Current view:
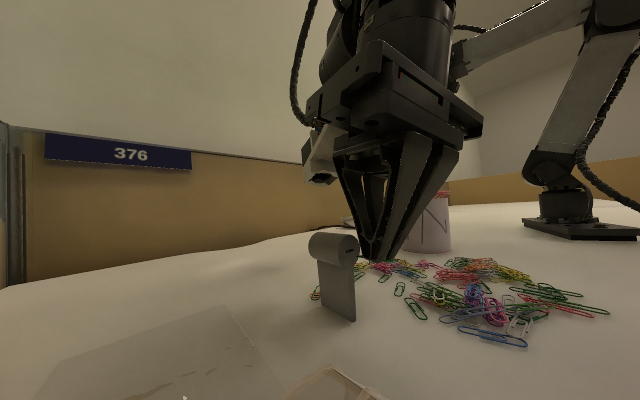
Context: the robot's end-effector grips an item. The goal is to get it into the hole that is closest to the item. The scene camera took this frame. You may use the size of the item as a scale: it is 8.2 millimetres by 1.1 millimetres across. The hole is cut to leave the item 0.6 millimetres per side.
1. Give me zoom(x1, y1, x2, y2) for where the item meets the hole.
zoom(300, 200, 400, 300)
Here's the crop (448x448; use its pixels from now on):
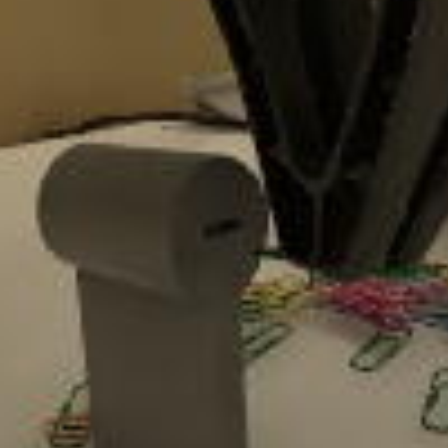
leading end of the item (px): (259,250)
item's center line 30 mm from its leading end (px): (410,273)
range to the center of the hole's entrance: 14.5 cm
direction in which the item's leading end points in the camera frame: [-0.51, 0.15, 0.85]
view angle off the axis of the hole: 47°
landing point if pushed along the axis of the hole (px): (245,247)
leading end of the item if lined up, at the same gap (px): (235,230)

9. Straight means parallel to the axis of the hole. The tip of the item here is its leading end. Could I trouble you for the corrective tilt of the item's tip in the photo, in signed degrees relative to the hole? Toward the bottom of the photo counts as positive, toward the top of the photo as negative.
-2°

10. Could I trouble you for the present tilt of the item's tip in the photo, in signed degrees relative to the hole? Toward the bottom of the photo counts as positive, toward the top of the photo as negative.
+2°

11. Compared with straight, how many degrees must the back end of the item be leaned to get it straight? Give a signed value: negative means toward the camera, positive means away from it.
+8°

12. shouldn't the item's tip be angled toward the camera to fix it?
yes

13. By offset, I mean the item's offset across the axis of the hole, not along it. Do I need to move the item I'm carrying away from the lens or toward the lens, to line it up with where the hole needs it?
I need to move it toward the lens.

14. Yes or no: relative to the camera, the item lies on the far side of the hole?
Yes

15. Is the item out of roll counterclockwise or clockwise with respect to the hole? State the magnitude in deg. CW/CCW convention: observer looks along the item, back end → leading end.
Hard to tell from this view: somewhere between 33° clockwise and 2° clockwise. A closer look or another angle would help.

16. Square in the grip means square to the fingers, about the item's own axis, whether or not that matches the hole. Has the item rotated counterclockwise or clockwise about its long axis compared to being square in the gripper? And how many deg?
Hard to tell from this view: somewhere between 10° clockwise and 21° counterclockwise. I'd look again from closer, or from another side.
